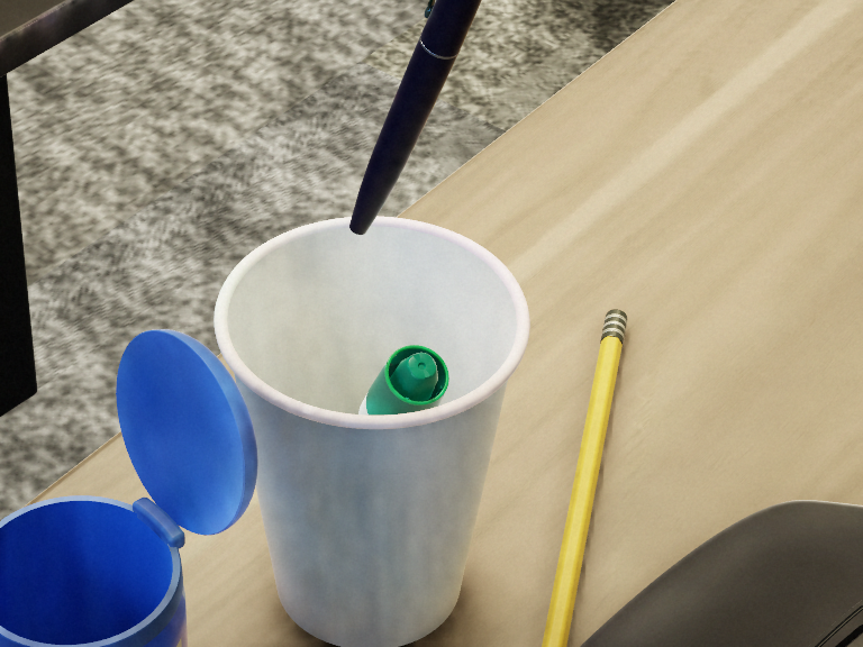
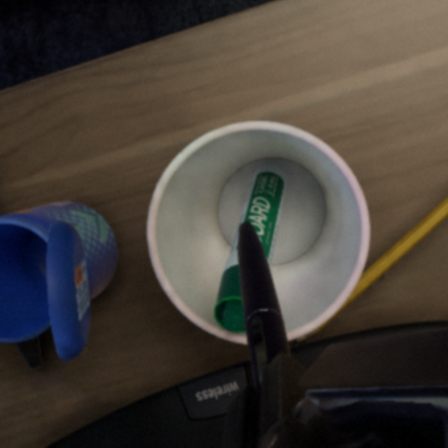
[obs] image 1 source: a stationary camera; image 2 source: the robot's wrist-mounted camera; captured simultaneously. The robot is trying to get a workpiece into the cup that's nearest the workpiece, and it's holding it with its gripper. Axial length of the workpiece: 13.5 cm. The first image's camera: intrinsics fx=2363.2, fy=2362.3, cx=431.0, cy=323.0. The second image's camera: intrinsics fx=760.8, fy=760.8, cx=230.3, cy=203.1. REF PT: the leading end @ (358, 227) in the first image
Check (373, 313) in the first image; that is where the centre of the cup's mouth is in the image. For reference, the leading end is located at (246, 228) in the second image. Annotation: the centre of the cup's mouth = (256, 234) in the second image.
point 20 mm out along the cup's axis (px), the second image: (252, 241)
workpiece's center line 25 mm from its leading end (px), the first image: (385, 166)
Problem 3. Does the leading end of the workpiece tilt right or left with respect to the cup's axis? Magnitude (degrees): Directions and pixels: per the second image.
8.8° left
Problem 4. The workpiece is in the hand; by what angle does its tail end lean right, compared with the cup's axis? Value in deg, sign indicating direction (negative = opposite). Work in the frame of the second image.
+8.8
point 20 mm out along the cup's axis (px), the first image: (374, 258)
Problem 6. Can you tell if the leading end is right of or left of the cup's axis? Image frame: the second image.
left
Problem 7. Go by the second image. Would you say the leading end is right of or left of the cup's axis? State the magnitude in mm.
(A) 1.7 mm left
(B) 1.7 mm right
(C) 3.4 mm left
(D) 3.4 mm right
A
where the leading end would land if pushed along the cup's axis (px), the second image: (252, 219)
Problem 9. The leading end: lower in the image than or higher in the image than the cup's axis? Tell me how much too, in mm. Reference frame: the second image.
5.9 mm higher
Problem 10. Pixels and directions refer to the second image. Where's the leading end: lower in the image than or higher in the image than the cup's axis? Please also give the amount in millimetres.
5.9 mm higher
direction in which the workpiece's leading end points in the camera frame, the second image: [-0.05, -0.35, 0.94]
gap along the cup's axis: 27.7 mm
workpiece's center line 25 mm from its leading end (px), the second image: (251, 256)
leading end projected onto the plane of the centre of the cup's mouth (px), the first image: (356, 304)
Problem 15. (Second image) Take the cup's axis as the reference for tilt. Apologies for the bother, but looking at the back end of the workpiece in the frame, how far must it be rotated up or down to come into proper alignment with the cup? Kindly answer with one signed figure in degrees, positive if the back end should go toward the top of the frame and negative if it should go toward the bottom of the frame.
+15.4°
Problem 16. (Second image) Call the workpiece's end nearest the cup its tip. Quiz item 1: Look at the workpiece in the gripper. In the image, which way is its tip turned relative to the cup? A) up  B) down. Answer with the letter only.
A
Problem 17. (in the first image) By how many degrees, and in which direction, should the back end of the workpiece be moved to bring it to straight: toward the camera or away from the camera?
7.6°, away from the camera
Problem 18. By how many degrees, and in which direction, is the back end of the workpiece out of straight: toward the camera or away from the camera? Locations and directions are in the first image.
7.6°, toward the camera
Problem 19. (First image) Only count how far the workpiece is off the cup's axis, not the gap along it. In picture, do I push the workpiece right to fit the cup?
Yes
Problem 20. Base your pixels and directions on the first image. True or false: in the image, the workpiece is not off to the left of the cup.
False
